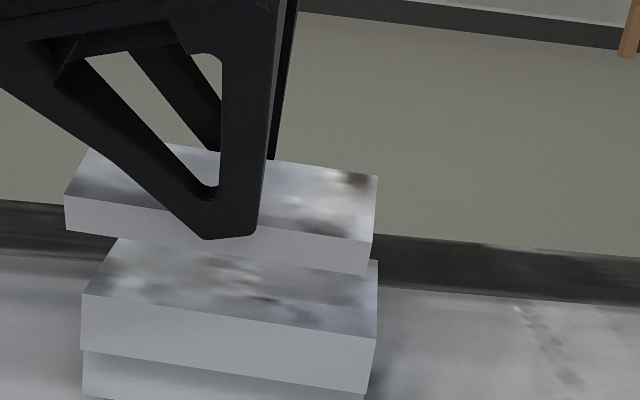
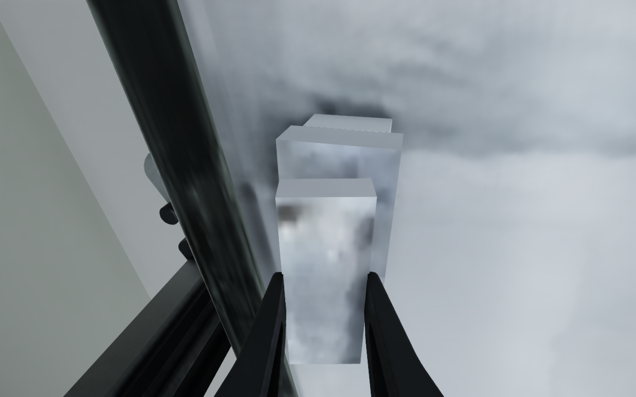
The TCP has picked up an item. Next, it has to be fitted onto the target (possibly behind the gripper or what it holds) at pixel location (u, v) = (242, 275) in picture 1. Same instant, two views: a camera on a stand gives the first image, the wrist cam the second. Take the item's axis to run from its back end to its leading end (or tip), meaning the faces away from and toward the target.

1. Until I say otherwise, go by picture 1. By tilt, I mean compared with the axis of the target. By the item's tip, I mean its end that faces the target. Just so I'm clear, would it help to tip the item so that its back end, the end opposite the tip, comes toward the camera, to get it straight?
No

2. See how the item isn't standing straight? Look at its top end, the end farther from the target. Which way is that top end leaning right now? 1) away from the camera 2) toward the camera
2

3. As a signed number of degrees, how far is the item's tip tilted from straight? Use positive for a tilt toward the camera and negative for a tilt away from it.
-15°

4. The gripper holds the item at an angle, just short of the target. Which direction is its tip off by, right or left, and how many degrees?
Right, 2 degrees

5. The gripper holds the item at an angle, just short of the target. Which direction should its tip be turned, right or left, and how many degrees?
Left, 2 degrees

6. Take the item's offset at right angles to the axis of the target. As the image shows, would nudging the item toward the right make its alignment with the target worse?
No

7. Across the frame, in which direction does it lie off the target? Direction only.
left
